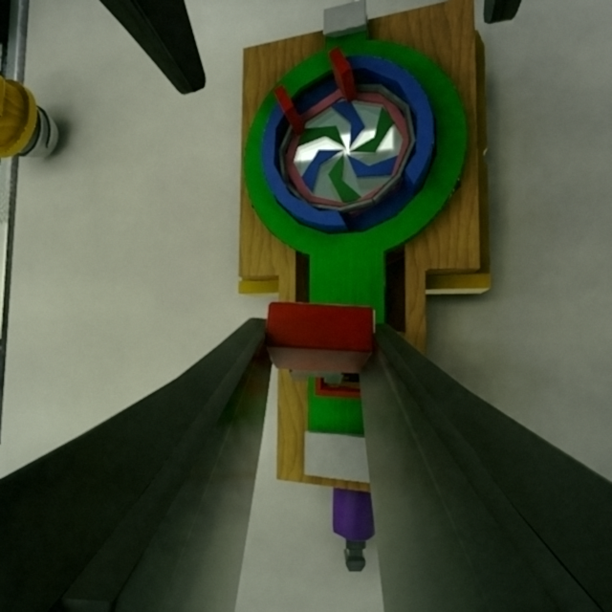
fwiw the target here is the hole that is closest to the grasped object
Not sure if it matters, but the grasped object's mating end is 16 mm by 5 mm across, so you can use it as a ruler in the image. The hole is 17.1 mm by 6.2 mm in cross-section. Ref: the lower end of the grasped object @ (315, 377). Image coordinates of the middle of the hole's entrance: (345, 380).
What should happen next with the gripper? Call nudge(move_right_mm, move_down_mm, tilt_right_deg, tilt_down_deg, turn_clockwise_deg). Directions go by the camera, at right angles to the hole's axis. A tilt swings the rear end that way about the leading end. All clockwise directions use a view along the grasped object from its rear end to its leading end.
nudge(7.9, 2.6, -15, 19, 0)

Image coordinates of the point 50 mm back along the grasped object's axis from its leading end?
(320, 328)

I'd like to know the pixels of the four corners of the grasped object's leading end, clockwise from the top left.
(294, 370), (337, 373), (337, 383), (294, 380)

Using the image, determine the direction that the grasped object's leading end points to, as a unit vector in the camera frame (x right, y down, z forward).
[0.01, 0.38, 0.92]

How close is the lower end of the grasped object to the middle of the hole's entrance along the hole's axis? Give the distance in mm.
Hard to tell when looking along the axis: probably 8 to 22 mm. A side view would settle it.

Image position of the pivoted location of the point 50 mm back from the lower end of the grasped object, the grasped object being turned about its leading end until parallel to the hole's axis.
(252, 408)

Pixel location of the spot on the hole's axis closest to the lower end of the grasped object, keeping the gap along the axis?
(339, 386)
